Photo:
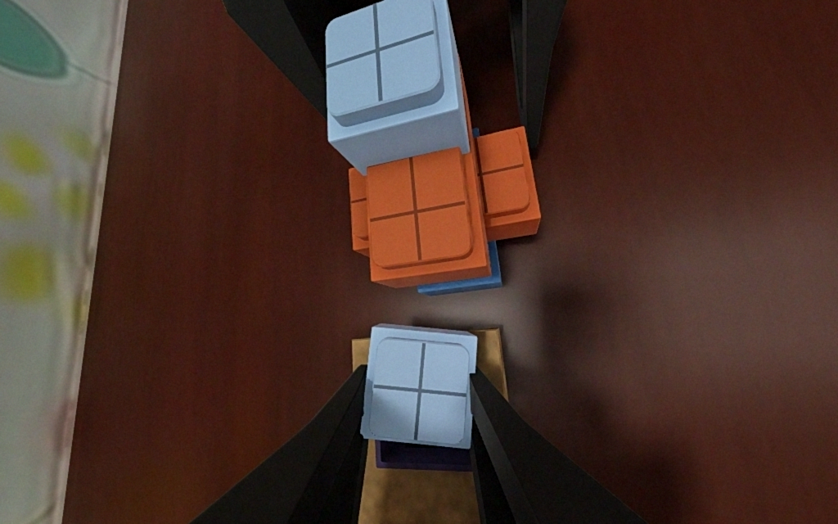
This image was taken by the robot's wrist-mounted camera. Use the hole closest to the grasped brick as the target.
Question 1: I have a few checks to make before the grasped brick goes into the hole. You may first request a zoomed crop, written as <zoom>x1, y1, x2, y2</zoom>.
<zoom>300, 160, 660, 520</zoom>
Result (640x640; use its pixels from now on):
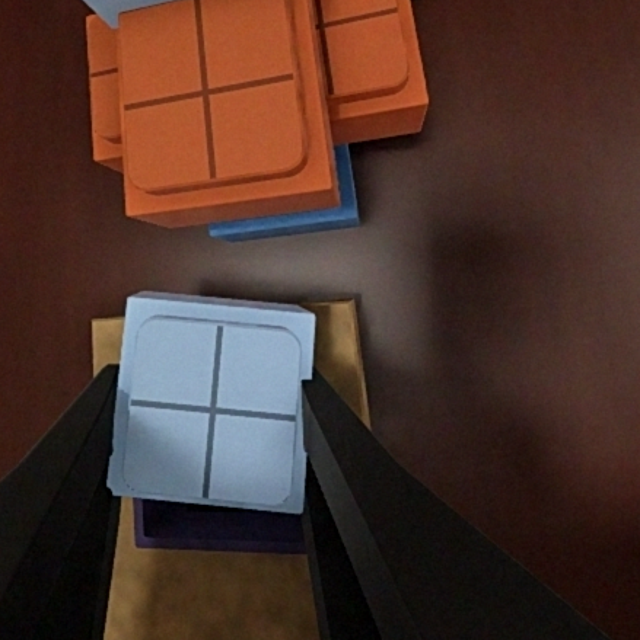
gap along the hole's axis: 0.6 cm
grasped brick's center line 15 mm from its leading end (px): (212, 396)
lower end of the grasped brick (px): (213, 378)

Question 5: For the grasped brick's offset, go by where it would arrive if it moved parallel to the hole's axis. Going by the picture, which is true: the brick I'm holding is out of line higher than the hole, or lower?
higher
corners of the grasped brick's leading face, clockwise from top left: (141, 290), (299, 305), (287, 471), (124, 455)
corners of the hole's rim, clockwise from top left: (135, 361), (295, 352), (315, 543), (143, 537)
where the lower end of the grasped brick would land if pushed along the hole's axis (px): (221, 374)

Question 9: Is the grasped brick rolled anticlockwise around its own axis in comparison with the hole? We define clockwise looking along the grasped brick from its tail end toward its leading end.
no

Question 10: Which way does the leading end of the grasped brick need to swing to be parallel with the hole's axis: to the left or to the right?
right
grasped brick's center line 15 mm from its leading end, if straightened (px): (189, 392)
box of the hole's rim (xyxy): [135, 352, 315, 543]
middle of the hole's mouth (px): (219, 445)

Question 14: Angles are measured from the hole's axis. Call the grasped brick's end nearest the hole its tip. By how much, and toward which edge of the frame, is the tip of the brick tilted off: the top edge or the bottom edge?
2° toward the top edge

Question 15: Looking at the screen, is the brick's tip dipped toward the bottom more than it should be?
No
